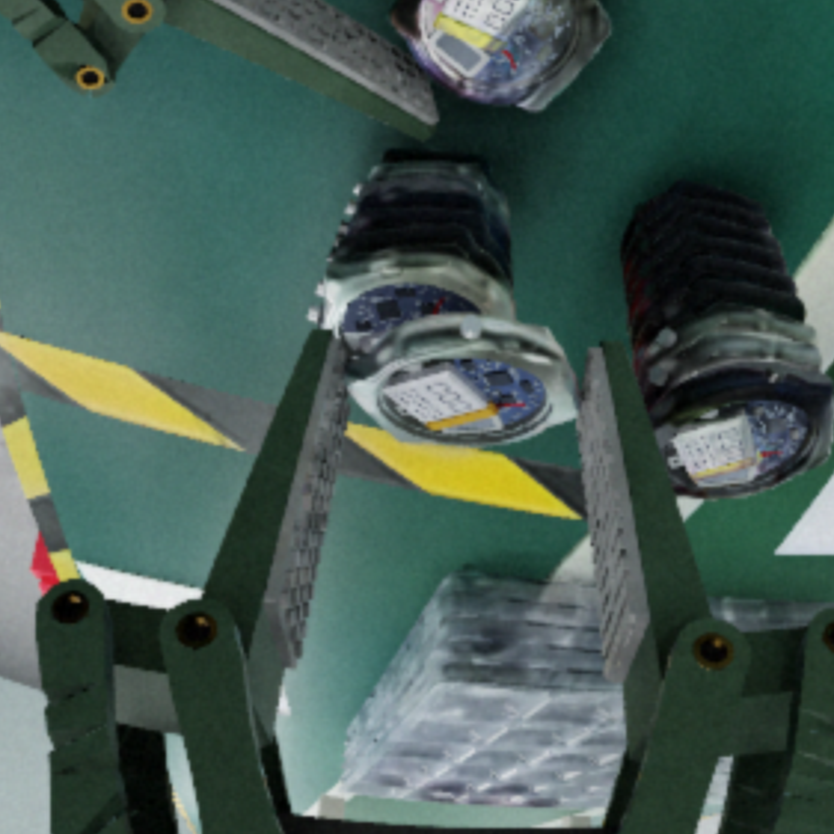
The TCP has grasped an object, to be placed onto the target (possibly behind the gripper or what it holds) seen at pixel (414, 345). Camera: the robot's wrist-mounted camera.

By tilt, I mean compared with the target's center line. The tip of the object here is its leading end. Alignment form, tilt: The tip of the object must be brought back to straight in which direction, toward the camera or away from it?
The tip must be brought back 9° away from the camera.
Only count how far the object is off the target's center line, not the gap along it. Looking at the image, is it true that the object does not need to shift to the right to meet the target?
Yes
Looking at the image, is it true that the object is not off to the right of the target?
No
